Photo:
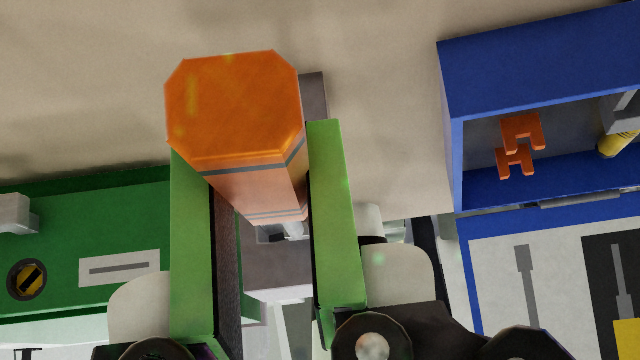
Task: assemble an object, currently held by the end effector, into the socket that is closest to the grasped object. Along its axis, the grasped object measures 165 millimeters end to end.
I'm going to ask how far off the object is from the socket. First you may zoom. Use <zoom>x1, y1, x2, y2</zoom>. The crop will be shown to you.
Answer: <zoom>230, 170, 390, 330</zoom>
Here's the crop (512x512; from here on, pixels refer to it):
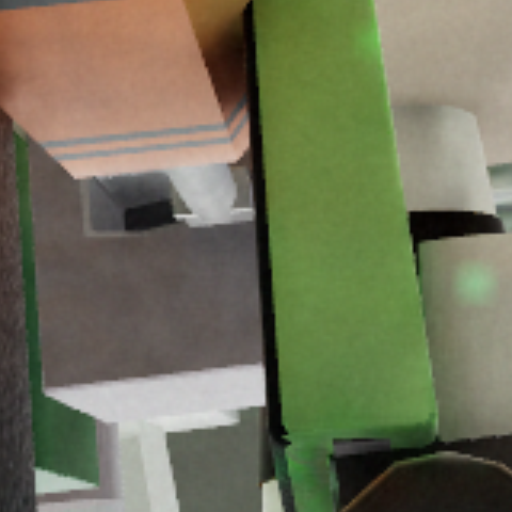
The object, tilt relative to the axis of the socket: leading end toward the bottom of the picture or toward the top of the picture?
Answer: Up
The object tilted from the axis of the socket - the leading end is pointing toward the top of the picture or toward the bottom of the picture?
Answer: Up
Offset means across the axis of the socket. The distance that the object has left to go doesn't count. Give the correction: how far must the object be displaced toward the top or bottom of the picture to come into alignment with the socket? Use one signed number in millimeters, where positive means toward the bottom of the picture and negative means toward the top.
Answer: -3.1 mm
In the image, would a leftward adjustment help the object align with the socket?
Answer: Yes
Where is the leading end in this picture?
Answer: (222, 216)
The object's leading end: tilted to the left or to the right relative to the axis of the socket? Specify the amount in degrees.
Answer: 4.2° left
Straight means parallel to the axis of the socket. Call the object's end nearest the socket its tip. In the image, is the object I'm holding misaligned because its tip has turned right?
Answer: No
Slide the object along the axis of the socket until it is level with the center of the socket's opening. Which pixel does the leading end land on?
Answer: (223, 217)
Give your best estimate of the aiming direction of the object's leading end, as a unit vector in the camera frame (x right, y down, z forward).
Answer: [0.02, 0.20, 0.98]
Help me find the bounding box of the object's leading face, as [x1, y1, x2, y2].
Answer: [186, 204, 258, 227]
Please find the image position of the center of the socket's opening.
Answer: (137, 195)
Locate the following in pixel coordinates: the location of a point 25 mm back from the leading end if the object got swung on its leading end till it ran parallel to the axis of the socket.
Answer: (194, 174)
